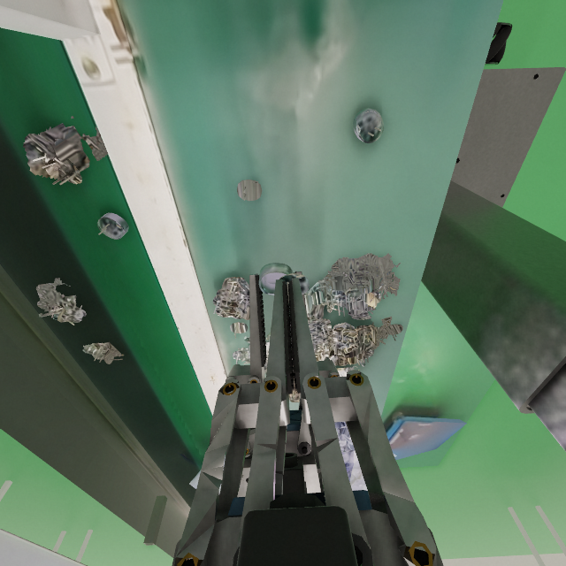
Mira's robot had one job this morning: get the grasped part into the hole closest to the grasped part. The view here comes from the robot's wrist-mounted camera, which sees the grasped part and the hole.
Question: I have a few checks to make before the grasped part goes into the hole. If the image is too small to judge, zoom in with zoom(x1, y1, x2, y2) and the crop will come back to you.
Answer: zoom(240, 230, 340, 330)
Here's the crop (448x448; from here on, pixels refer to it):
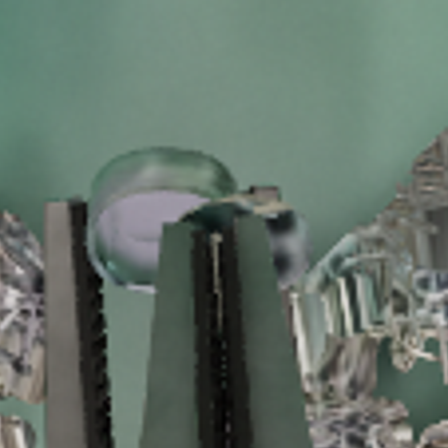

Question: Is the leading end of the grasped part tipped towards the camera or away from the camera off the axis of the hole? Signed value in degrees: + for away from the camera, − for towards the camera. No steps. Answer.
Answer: 1

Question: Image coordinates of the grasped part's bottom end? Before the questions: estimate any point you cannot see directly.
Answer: (239, 246)

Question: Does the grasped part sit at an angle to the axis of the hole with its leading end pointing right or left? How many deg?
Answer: Right, 1°

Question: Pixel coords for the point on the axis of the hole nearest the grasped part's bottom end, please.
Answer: (164, 265)

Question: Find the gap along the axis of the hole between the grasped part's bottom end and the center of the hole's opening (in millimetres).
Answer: 6.9 mm

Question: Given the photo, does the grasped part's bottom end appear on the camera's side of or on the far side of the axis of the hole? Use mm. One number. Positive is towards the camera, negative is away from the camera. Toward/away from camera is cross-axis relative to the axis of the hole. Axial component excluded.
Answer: 3.0

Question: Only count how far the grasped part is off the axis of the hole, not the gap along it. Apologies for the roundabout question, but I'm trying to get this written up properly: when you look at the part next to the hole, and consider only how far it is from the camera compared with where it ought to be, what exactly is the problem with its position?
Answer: It's too close to the camera

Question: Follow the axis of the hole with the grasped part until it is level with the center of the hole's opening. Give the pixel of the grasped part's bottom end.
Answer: (237, 222)

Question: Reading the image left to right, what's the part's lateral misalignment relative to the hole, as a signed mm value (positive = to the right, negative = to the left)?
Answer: +12.7 mm

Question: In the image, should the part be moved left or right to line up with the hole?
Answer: Left

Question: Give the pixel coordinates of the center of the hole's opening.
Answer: (163, 241)
